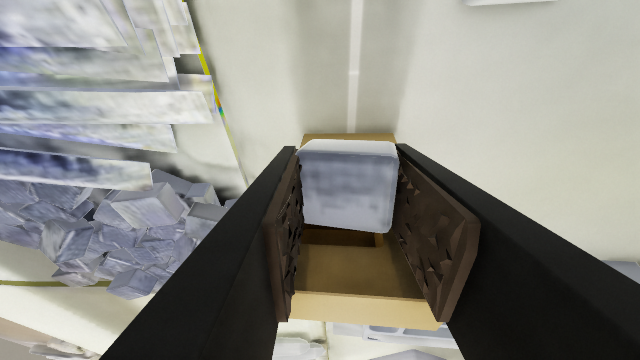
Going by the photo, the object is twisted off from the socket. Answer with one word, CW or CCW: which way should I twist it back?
CCW
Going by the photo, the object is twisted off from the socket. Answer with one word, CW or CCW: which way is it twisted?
CW
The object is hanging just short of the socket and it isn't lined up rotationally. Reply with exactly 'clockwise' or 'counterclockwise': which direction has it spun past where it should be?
clockwise
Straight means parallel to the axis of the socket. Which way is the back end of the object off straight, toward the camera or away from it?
Away from the camera, by 15.5°.
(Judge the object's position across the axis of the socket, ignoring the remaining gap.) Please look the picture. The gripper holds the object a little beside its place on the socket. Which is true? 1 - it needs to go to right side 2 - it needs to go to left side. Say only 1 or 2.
2
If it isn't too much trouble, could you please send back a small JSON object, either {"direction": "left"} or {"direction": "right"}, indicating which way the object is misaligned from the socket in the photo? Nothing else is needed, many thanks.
{"direction": "right"}
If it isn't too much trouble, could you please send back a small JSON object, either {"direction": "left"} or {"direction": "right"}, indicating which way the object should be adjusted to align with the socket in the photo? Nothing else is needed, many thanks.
{"direction": "left"}
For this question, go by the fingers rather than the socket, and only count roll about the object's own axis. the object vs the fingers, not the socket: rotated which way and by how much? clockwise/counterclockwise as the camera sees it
clockwise, 13.5°
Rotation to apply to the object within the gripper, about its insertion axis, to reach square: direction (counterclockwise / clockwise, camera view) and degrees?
counterclockwise, 13.5°
